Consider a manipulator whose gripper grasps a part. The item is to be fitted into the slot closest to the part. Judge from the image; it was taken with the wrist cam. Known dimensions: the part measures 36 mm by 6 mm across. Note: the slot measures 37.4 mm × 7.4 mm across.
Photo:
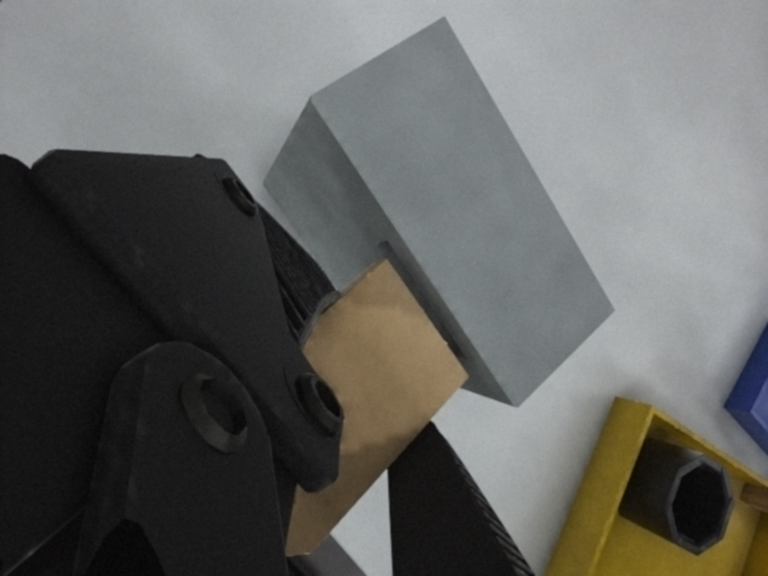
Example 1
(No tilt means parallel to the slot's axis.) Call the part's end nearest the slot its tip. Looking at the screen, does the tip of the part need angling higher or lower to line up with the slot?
Lower

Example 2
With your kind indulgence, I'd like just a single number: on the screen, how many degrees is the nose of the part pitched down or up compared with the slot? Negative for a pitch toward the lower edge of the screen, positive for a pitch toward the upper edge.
+4°

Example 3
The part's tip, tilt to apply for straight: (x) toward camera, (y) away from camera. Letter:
x

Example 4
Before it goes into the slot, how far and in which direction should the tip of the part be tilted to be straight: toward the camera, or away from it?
7° toward the camera

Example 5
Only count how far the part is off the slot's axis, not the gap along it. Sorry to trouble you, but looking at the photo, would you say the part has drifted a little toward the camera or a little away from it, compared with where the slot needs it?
toward

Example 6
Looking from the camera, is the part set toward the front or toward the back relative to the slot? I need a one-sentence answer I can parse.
It is set toward the front.

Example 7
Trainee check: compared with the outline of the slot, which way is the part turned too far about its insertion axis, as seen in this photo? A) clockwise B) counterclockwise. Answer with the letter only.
A

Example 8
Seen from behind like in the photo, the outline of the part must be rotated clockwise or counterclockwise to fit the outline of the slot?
counterclockwise

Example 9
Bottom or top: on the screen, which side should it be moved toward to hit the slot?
top

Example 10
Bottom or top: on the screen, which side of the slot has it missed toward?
bottom
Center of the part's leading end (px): (423, 319)
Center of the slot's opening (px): (422, 301)
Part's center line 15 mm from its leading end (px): (380, 361)
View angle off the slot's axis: 70°
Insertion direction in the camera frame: [0.75, -0.59, 0.30]
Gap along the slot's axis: 5.2 mm
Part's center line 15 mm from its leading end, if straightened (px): (376, 359)
